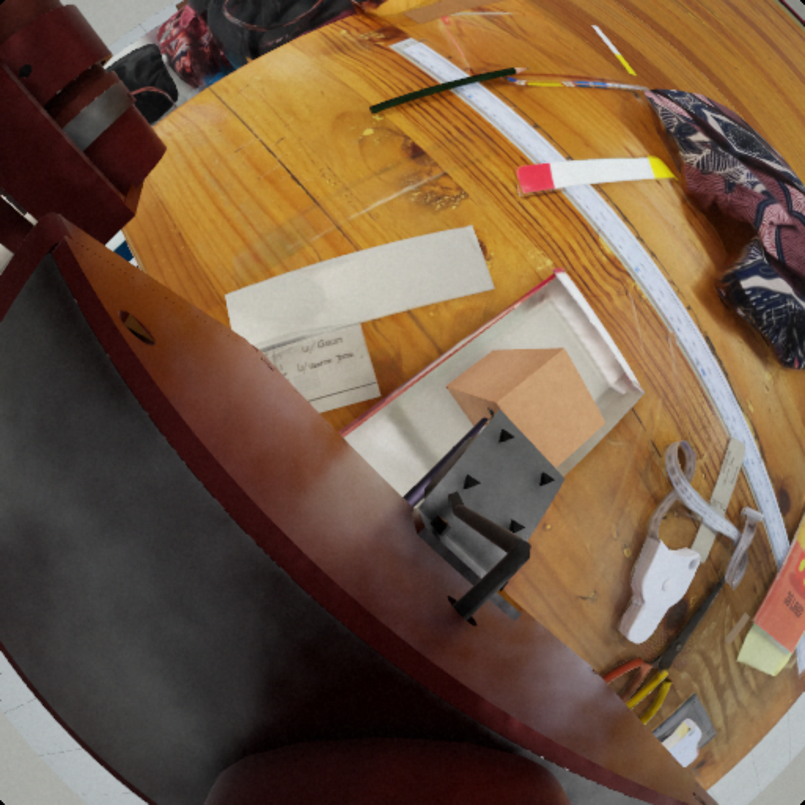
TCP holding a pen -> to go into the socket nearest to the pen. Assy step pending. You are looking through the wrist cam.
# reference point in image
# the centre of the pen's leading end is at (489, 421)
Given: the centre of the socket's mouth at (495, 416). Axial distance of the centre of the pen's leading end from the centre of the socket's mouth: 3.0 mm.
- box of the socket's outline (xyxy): [488, 409, 501, 424]
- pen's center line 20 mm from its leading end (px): (458, 452)
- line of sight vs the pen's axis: 80°
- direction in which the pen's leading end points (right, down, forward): [0.71, -0.70, 0.05]
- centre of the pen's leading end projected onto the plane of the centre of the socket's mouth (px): (494, 417)
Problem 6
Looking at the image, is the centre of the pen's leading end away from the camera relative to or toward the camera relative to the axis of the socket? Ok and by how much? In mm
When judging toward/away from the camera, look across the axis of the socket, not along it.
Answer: Hard to tell from this view: somewhere between 10 mm toward and 5 mm away. A closer look or another angle would help.
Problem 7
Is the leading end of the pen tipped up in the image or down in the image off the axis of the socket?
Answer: up
